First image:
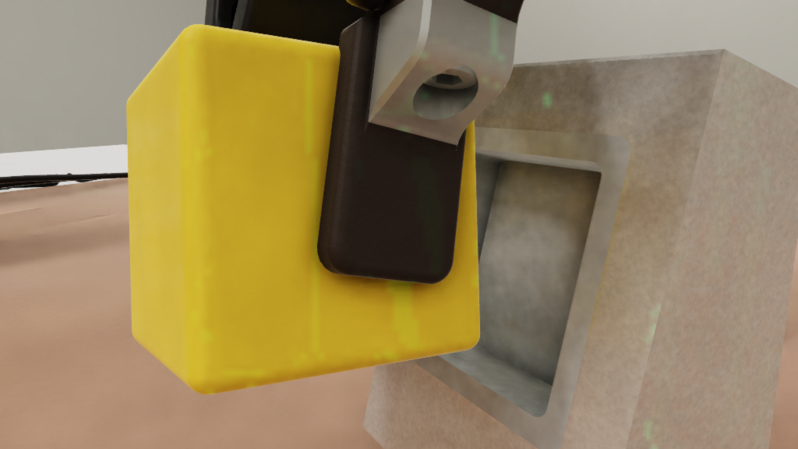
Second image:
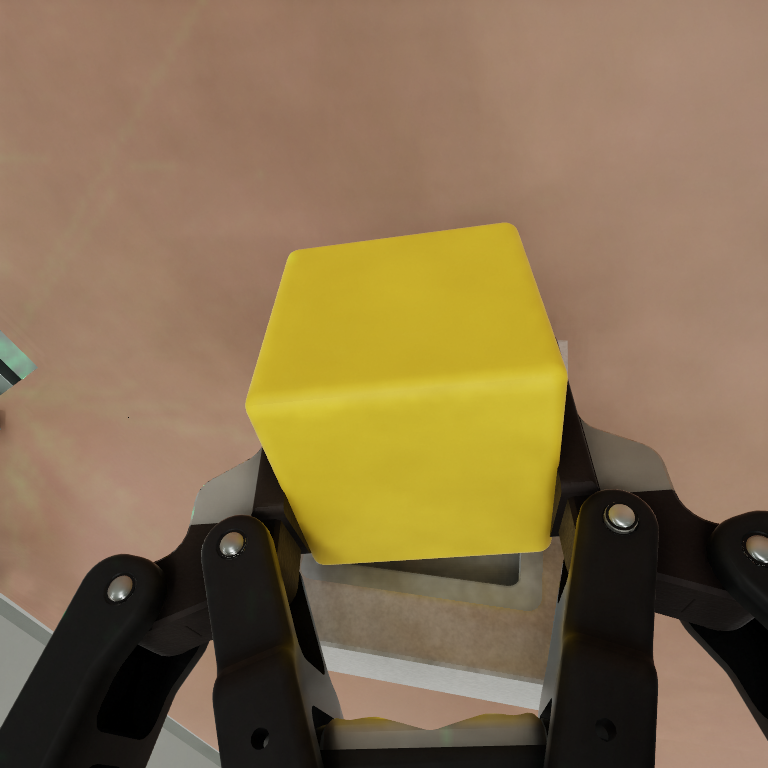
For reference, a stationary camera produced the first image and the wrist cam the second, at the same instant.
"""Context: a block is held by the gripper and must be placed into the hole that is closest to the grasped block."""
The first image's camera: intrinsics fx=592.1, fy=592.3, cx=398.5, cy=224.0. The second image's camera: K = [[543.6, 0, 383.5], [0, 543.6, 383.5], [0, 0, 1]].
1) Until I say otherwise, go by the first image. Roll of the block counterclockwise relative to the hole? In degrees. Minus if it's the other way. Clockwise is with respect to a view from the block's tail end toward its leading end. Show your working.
Across its leading end, its midline runs from (401, 95) to (408, 329)
Matched to the hole, that would run from (414, 92) to (395, 324)
So it's rolled about 11° counterclockwise
Answer: 11
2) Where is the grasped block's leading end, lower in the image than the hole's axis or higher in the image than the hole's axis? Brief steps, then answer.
Leading end at (404, 212), hole at (487, 264)
Gap along the axis ≈ 23.7 mm
Pushed straight in, it lands at (488, 226)
Its miss has a component of 37.6 px toward the top of the picture
Scale that way ≈ 4.3 px/mm
Offset = 37.6 / 4.3 = 8.7 mm
Answer: higher
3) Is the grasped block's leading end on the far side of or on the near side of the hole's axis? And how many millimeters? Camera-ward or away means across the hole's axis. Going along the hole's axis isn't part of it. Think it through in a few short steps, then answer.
The first image: leading end at (404, 212), hole at (487, 264)
The second image: leading end at (426, 469), hole at (430, 483)
Let g be the gap along the axis, d the offset away from the first image's camera, and s the offset downward in the first image
s ≈ -8.7 mm
In the first image it looks 18.4 mm out along the axis: 0.75 g + 0.66 d + 0.03 s = 18.4
In the second image it looks -0.3 mm across the axis (right is positive): 0.98 d + 0.19 s = -0.3
Solving: g = 23.7 mm, d = 1.4 mm
Answer: far side, 1.4 mm
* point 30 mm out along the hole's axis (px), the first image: (376, 250)
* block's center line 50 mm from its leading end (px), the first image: (153, 214)
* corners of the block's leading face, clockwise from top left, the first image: (346, 115), (478, 66), (486, 347), (352, 316)
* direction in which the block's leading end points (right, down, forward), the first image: [0.84, -0.02, 0.54]
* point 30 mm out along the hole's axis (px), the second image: (419, 425)
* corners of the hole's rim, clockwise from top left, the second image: (362, 405), (526, 416), (519, 587), (321, 560)
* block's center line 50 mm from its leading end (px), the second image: (398, 298)
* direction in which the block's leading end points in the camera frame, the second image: [0.15, 0.73, 0.67]
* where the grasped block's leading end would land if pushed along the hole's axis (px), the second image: (434, 512)
